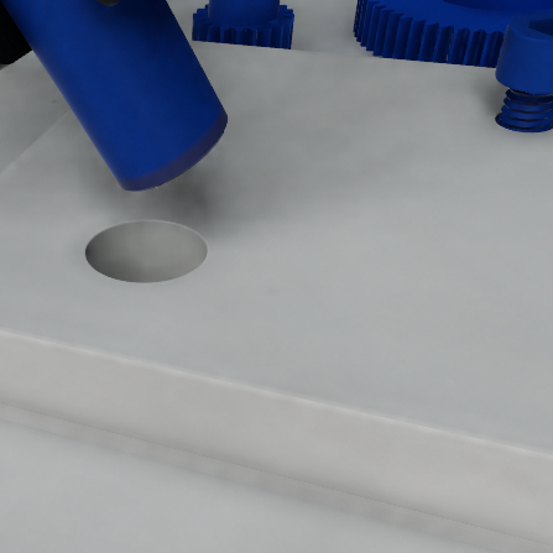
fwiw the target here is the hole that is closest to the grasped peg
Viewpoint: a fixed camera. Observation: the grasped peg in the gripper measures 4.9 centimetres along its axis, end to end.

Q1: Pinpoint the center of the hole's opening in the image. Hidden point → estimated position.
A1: [146, 249]

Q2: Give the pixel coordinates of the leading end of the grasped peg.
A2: [173, 152]

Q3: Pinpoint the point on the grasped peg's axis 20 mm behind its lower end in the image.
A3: [92, 14]

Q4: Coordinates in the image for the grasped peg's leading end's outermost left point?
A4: [120, 182]

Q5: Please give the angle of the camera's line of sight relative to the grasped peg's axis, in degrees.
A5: 69°

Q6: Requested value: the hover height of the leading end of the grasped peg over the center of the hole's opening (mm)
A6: 13 mm

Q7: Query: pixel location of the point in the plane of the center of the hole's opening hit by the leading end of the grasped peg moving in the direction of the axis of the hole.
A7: [171, 241]

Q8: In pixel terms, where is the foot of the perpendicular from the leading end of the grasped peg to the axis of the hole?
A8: [146, 160]

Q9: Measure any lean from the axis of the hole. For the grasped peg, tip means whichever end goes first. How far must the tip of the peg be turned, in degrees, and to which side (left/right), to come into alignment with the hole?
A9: 30 degrees, left

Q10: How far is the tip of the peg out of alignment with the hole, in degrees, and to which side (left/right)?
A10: 30 degrees, right

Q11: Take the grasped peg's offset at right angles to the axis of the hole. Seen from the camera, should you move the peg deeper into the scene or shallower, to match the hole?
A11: Shallower

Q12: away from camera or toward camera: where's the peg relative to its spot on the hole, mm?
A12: away from camera, 2 mm
